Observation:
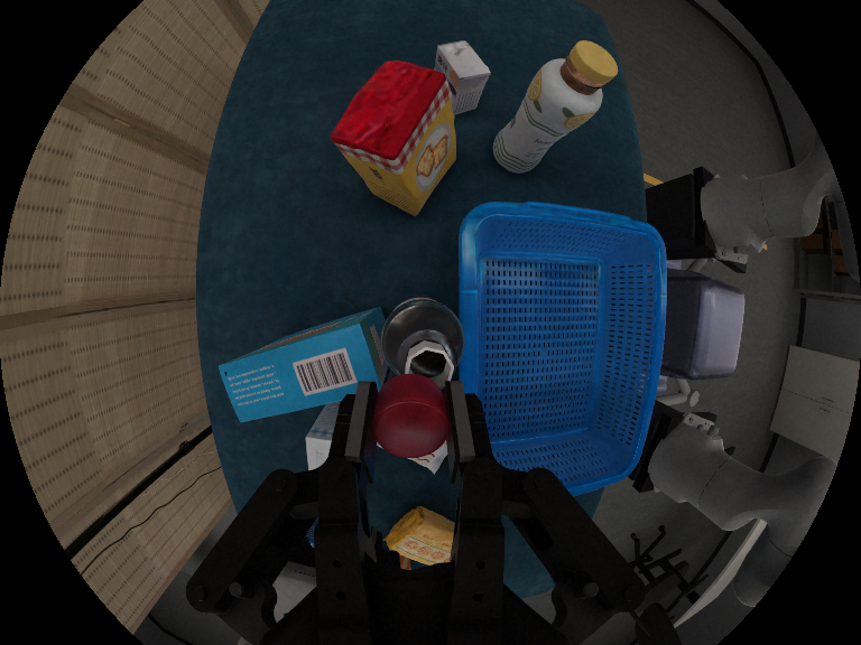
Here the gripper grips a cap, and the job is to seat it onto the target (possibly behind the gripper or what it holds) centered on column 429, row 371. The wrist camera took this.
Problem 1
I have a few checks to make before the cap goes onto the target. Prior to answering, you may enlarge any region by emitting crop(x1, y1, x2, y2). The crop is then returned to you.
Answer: crop(340, 300, 480, 440)
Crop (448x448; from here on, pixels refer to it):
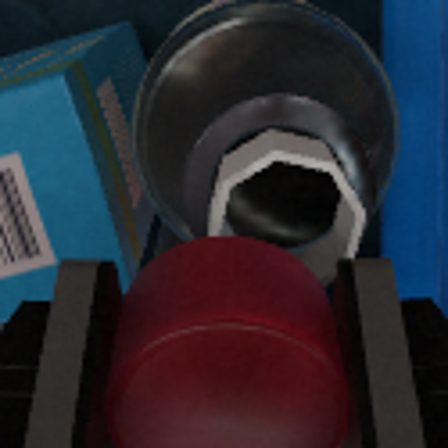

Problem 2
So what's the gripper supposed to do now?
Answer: Swing the cap's back end 9° closer to the camera, pivoting on its leading end. Move the cap 10.4 mm right and 8.7 mm closer to the camera. Then push it straight on.

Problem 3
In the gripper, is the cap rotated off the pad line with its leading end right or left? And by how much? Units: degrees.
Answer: Left, 1°

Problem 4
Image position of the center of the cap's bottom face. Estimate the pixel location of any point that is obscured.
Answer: (226, 330)

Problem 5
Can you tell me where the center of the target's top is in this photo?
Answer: (287, 227)

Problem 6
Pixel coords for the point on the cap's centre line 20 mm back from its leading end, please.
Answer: (227, 418)

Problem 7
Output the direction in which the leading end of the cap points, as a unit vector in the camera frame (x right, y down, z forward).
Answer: [-0.06, -0.28, 0.96]

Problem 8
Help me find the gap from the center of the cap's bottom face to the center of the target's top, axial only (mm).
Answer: 17.5 mm

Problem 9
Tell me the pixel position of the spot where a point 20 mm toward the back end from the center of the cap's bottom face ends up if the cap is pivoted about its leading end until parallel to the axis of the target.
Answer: (227, 395)

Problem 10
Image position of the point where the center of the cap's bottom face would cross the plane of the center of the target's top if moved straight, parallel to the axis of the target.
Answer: (226, 287)

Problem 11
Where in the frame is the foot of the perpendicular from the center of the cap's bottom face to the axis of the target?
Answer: (296, 263)

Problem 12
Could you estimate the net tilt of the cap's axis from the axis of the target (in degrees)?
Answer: 9°

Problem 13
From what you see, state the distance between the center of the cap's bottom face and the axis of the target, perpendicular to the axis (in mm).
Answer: 13.5 mm
